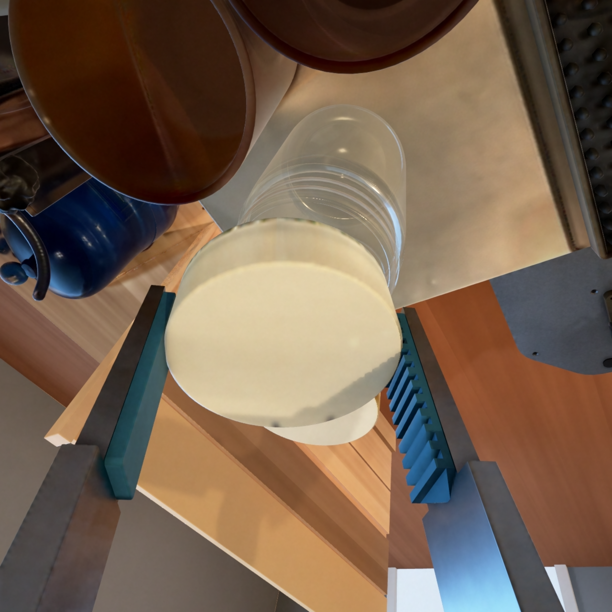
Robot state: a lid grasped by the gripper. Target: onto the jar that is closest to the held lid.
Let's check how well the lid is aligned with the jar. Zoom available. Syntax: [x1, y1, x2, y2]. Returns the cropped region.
[70, 130, 440, 500]
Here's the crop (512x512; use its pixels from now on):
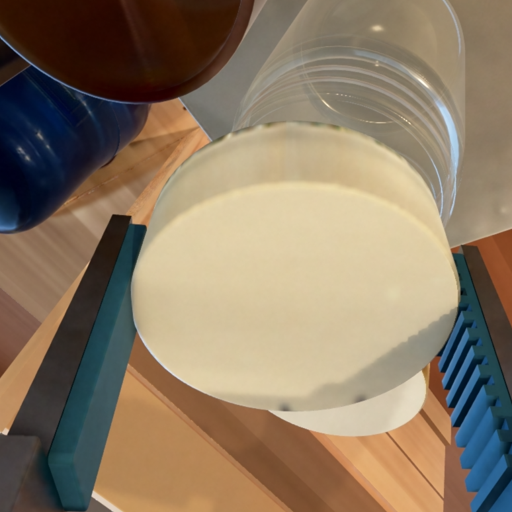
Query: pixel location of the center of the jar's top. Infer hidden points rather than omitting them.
[332, 200]
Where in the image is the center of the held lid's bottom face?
[297, 248]
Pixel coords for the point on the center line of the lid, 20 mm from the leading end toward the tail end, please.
[297, 317]
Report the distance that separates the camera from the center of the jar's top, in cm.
13.7 cm
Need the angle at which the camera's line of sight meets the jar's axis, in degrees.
37°
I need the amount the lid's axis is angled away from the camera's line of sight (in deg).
41°
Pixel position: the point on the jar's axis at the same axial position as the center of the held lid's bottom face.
[316, 252]
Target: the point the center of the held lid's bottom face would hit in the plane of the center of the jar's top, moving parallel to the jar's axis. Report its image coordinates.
[315, 197]
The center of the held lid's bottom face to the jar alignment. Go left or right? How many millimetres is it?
Right, 4.1 mm
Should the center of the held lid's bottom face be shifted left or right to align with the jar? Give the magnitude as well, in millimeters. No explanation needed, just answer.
Right, 4.1 mm
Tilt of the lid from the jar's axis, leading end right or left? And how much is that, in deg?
Left, 13°
